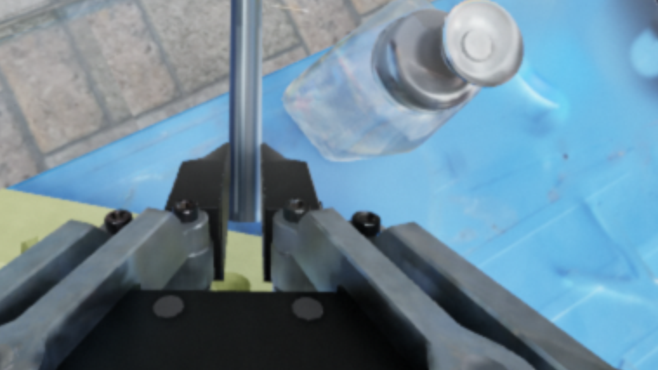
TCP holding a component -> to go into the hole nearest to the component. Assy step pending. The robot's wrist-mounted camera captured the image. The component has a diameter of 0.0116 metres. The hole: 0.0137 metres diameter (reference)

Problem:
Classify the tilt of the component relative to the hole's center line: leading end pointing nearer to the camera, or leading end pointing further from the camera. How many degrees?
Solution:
22° nearer

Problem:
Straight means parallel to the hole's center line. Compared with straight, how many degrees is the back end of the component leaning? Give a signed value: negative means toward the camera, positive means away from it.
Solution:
+22°

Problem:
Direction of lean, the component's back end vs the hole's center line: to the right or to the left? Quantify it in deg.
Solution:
10° left

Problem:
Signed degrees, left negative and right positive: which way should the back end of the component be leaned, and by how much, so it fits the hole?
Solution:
+10°

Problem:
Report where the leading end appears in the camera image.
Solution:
[244, 220]

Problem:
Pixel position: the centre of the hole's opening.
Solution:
[232, 283]

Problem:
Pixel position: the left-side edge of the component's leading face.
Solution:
[227, 219]

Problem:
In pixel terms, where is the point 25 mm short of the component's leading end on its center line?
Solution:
[245, 147]

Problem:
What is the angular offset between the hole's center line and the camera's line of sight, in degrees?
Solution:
52

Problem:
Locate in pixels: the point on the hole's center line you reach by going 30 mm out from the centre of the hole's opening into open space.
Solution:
[245, 212]

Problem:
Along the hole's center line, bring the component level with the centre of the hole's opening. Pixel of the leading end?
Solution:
[233, 284]

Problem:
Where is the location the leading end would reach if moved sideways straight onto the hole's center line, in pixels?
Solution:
[243, 219]

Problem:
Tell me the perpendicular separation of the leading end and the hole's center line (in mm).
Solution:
0
